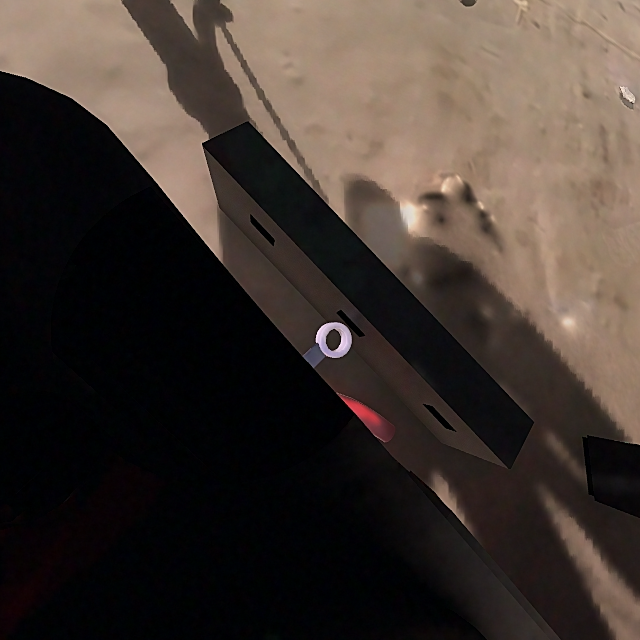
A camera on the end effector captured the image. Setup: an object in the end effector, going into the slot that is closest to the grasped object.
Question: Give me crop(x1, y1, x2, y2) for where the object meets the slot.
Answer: crop(290, 290, 390, 390)
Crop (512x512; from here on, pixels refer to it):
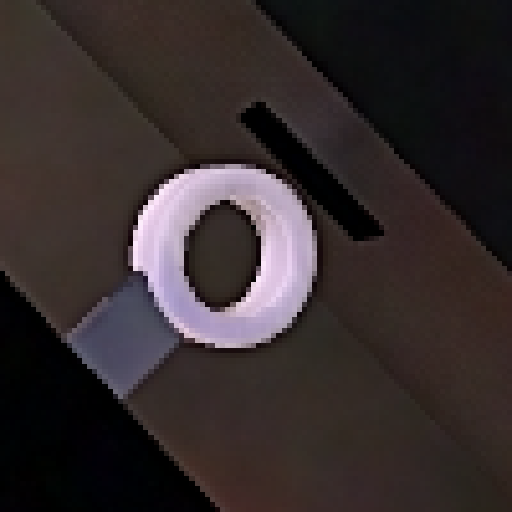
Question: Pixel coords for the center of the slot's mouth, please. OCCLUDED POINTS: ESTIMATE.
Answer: (309, 173)
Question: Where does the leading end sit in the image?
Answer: (284, 195)
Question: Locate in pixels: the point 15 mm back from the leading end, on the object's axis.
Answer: (181, 295)
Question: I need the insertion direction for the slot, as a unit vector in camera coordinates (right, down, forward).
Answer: [0.69, -0.65, 0.32]
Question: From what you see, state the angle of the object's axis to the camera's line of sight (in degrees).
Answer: 72
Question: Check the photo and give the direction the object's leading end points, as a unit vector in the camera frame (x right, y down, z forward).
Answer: [0.71, -0.66, 0.25]
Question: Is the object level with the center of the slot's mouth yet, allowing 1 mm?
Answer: No
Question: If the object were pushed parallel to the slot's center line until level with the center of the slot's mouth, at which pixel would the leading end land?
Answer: (307, 172)
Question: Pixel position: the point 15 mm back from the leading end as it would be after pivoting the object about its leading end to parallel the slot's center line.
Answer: (184, 296)
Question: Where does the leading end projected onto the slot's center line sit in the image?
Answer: (286, 195)
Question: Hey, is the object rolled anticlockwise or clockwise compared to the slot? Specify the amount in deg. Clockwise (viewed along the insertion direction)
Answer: 12 degrees clockwise
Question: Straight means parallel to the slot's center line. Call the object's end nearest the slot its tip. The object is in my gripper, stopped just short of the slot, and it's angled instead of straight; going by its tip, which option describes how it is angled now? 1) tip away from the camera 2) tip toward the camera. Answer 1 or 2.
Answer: 2
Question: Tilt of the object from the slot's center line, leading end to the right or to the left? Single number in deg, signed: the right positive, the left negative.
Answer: 1
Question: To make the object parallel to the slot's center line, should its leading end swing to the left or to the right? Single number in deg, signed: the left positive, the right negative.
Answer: 1
